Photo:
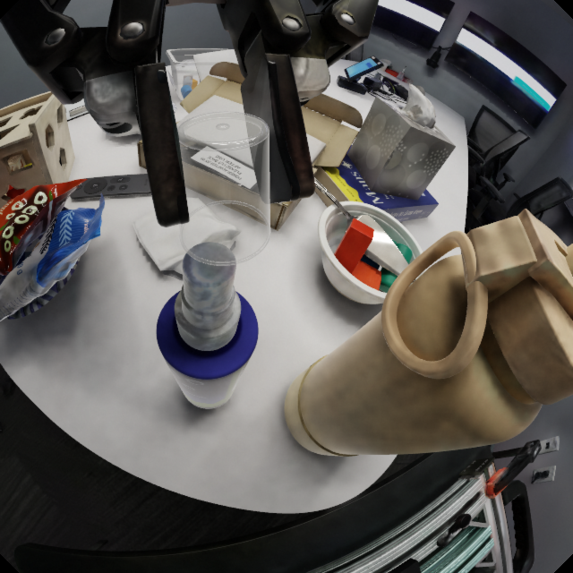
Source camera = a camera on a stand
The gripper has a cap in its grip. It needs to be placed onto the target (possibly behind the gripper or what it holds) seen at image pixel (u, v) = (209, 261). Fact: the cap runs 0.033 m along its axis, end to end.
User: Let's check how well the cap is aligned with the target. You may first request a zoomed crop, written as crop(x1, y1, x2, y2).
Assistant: crop(50, 70, 330, 350)
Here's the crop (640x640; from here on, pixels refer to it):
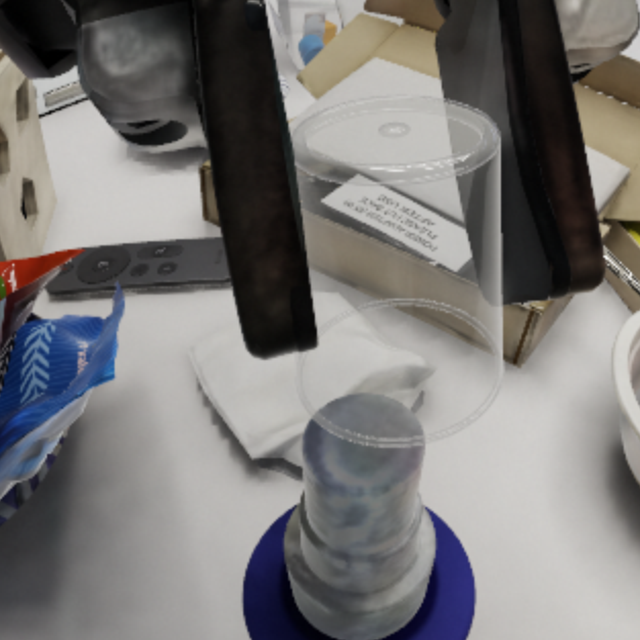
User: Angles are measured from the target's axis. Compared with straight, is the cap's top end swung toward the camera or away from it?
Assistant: The top end is swung away from the camera.
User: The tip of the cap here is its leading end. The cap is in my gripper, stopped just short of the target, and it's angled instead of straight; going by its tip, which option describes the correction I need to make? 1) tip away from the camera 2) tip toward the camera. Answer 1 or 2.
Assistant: 1
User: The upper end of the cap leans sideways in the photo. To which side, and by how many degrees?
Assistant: Left, 7°
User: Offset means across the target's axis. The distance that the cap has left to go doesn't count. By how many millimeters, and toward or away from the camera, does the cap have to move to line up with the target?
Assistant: 4.6 mm toward the camera.
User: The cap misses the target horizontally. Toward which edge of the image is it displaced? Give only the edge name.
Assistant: right
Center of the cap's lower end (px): (399, 366)
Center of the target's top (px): (363, 438)
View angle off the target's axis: 37°
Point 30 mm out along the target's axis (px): (376, 264)
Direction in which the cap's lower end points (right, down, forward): [-0.13, 0.56, 0.82]
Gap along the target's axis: 10.0 mm
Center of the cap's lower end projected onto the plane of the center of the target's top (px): (393, 414)
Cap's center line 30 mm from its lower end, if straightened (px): (431, 162)
